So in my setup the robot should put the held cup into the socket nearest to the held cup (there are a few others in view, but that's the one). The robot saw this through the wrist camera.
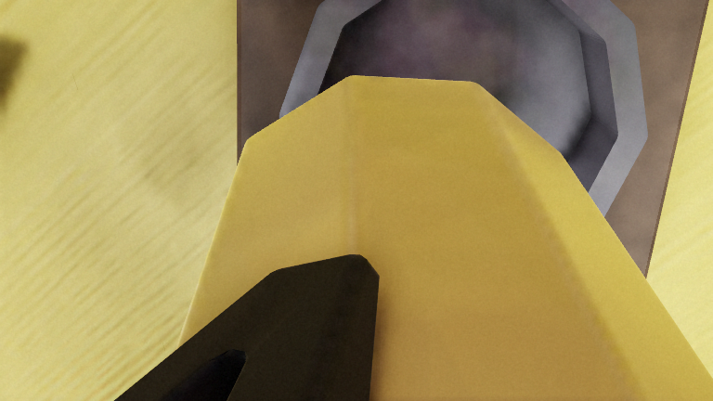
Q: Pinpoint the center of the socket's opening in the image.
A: (464, 126)
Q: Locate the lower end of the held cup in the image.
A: (395, 238)
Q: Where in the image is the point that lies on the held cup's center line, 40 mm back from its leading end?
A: (409, 358)
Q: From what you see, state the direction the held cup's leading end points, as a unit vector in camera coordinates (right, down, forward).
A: [-0.02, -0.49, 0.87]
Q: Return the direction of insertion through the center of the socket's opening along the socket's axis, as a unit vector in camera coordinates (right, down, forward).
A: [0.00, -0.34, 0.94]
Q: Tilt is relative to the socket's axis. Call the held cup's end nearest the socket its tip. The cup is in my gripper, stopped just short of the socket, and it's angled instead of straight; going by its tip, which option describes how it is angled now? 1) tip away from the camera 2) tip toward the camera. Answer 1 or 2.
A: 2
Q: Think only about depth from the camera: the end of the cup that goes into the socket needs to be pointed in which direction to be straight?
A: Away from the camera
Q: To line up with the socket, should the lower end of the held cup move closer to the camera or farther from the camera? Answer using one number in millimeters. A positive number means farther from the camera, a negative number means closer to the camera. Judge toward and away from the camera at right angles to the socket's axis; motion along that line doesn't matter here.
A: -9.9
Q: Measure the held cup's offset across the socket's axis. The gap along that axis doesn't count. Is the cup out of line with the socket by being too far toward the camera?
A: No
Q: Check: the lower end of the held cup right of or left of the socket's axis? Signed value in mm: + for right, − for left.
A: -24.5
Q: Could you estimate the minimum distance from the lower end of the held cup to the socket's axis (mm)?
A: 26.5 mm
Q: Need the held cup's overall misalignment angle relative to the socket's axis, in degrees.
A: 9 degrees
